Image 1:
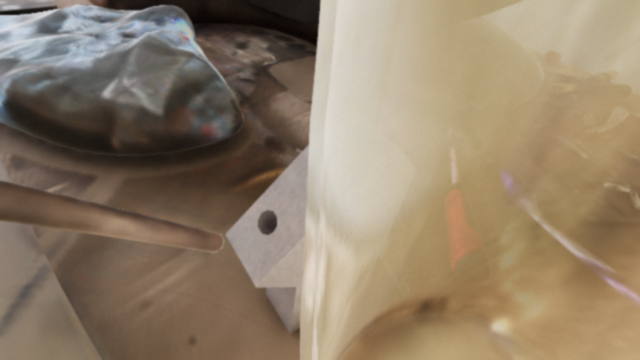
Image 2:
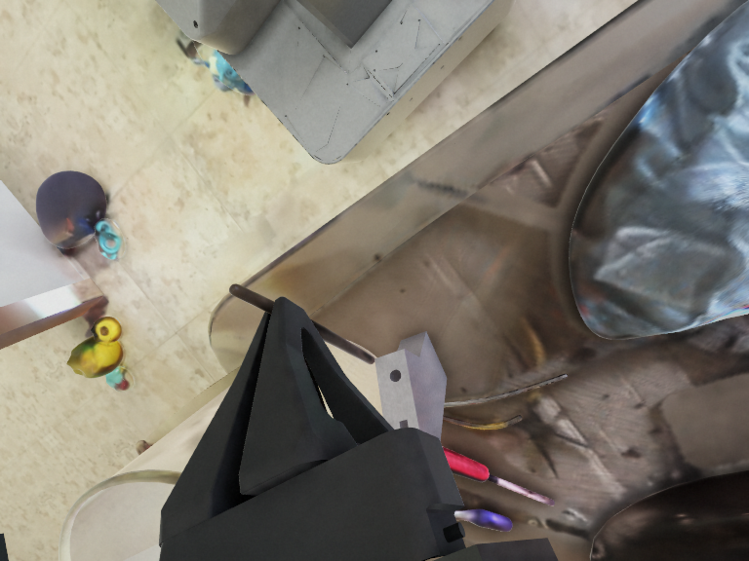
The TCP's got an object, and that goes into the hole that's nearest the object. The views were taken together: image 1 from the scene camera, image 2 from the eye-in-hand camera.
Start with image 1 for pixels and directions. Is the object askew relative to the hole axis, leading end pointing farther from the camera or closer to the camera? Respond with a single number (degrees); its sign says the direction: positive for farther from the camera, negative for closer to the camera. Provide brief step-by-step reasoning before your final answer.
Leading end at (221, 243)
30 mm back along its center line: (95, 222)
If it were straight, that would be at (96, 225)
The difference has a component of 2.5 px farther from the camera
At about 3.23 px/mm, that's 2.5 / 3.23 = 0.8 mm
Its tail end leans asin(0.8 / 30) = 2° that way, so its leading end points closer to the camera
Answer: -2
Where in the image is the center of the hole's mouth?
(267, 222)
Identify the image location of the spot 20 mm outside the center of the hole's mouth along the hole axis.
(217, 209)
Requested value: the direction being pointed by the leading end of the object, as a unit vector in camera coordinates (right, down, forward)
[0.49, 0.27, 0.83]
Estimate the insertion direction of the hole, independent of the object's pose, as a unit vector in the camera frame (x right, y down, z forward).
[0.47, 0.25, 0.85]
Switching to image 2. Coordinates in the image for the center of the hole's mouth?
(395, 375)
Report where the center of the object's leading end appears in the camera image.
(372, 361)
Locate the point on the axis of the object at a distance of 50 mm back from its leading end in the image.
(319, 333)
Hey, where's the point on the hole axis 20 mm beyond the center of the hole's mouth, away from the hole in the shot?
(378, 367)
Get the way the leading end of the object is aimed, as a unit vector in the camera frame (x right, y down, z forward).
[0.47, 0.41, 0.78]
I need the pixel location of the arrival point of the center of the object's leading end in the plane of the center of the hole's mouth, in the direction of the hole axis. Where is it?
(386, 367)
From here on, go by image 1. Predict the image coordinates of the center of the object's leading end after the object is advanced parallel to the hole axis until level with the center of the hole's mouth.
(261, 248)
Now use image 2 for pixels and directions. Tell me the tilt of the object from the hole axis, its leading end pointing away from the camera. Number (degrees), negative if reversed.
1
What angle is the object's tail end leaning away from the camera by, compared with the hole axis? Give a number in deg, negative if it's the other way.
-1
